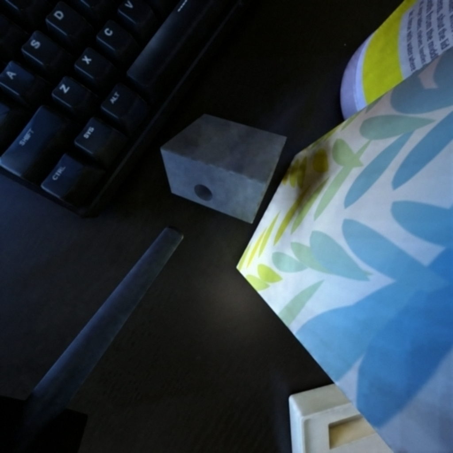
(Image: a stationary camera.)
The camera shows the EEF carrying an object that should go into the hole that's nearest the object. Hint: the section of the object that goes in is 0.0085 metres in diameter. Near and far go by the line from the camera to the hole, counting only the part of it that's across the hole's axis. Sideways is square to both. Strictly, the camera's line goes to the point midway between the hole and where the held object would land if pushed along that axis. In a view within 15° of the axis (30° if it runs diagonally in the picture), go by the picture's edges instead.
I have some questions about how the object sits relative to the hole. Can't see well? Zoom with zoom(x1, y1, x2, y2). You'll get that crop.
zoom(120, 160, 250, 290)
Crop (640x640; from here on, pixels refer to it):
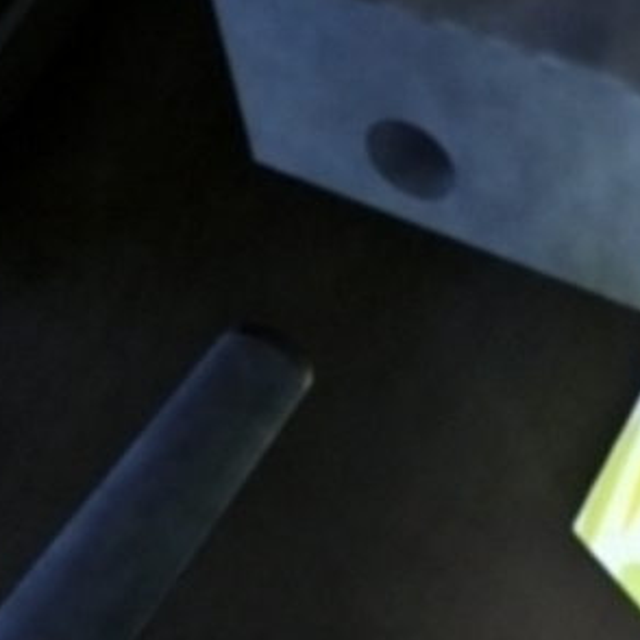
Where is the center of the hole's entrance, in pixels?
[410, 161]
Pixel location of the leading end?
[284, 336]
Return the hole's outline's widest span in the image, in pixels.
104 px
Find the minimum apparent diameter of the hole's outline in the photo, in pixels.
63 px
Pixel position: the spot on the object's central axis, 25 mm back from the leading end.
[97, 587]
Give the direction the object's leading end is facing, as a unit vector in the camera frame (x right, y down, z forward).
[0.36, -0.71, 0.61]
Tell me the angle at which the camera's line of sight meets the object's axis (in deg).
62°
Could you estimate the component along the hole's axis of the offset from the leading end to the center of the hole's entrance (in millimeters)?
20.8 mm
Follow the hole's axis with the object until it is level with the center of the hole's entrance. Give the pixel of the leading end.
[396, 189]
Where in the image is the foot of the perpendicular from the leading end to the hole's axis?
[294, 313]
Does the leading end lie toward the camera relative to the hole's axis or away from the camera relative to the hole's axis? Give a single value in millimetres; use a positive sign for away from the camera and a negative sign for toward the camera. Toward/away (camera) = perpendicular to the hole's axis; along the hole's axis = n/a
5.1
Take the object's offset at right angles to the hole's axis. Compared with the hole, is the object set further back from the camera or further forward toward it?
Further back
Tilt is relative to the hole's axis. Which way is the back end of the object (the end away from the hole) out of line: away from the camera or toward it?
Toward it
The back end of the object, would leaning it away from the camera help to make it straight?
Yes
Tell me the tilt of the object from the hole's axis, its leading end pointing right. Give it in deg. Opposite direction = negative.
0
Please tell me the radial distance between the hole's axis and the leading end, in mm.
5.1 mm
